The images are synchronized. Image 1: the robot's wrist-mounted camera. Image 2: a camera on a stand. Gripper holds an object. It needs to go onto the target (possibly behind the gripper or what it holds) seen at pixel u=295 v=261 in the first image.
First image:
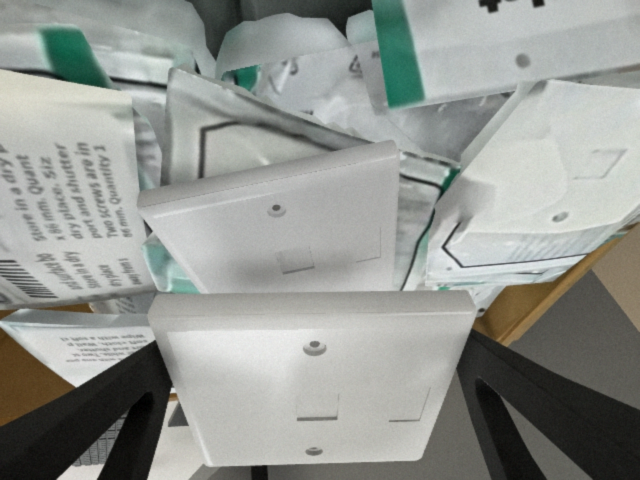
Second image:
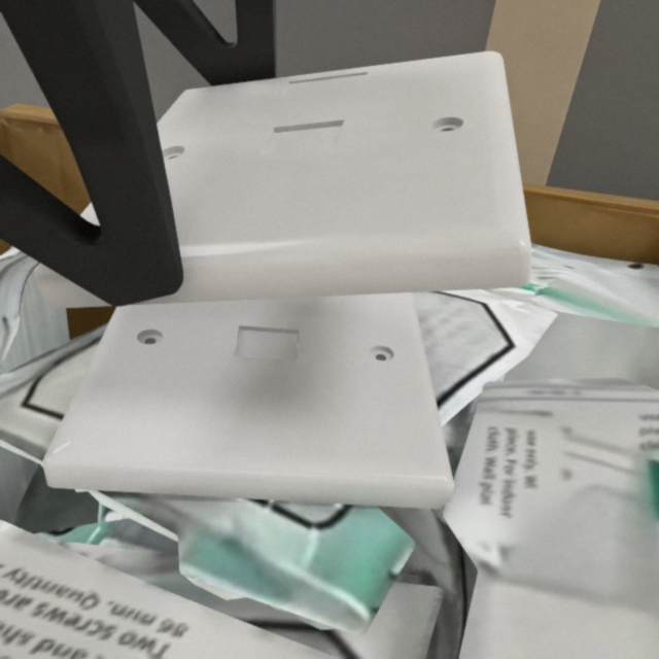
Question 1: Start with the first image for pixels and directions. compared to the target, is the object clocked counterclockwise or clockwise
clockwise
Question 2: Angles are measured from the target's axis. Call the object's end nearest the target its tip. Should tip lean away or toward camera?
toward
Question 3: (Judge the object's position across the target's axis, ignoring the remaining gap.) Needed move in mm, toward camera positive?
8.2 mm
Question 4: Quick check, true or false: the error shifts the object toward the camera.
False
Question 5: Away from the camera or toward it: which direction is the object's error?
Away from the camera.
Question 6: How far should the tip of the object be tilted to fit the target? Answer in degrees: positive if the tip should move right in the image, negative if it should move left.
-7°
